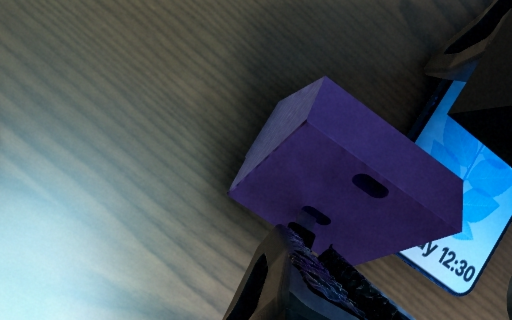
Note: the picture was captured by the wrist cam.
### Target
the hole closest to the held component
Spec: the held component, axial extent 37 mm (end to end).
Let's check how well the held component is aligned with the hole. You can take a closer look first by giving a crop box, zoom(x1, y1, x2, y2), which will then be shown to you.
zoom(250, 170, 350, 270)
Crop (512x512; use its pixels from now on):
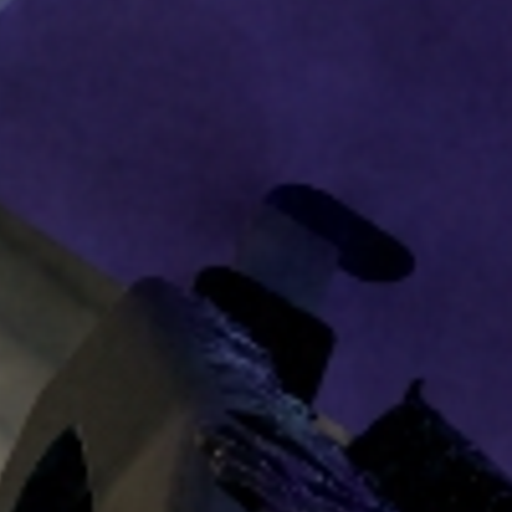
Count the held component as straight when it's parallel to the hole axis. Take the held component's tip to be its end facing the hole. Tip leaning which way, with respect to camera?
Toward the camera.
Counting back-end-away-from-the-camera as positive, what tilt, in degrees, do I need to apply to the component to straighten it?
-10 degrees
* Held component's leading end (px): (297, 228)
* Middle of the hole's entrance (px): (338, 234)
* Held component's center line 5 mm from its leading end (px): (275, 284)
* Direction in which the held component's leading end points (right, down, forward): [0.40, -0.79, 0.46]
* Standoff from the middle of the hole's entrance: 0.6 mm
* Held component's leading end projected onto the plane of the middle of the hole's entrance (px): (299, 222)
